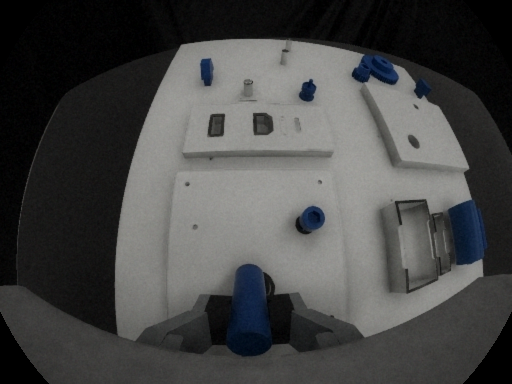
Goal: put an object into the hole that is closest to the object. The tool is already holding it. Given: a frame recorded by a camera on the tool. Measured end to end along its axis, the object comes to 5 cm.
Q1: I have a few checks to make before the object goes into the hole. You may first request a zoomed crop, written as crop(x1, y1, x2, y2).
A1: crop(130, 180, 330, 380)
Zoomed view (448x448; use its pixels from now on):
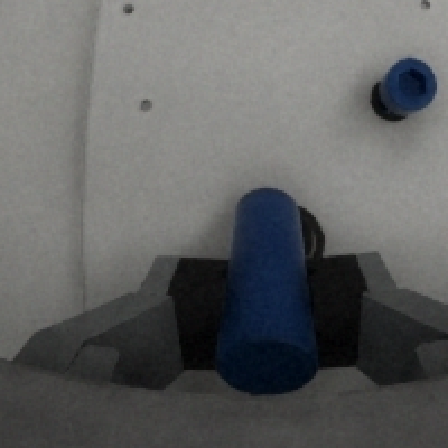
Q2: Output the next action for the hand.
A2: Tilt the object's tail end 28.5 deg toward the top of the picture, pivoting on its leading end. Shift the object 4.1 mm to the right and 8.2 mm toward the bottom of the picture. Then slide it straight in.
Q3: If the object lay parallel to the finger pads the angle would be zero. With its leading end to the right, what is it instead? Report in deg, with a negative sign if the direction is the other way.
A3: 0.1
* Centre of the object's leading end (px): x=266, y=214
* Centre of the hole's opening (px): x=282, y=244
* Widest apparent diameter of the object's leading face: 65 px
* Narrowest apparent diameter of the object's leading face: 53 px
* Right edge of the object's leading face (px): x=299, y=214
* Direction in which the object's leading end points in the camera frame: [-0.03, -0.12, 0.99]
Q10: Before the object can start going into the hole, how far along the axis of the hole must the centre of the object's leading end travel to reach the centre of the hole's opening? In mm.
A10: Unclear from nearly end-on: probably 0 to 9 mm. A look from the side would help.
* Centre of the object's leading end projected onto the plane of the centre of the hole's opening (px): x=267, y=213
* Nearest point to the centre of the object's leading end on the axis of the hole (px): x=283, y=245
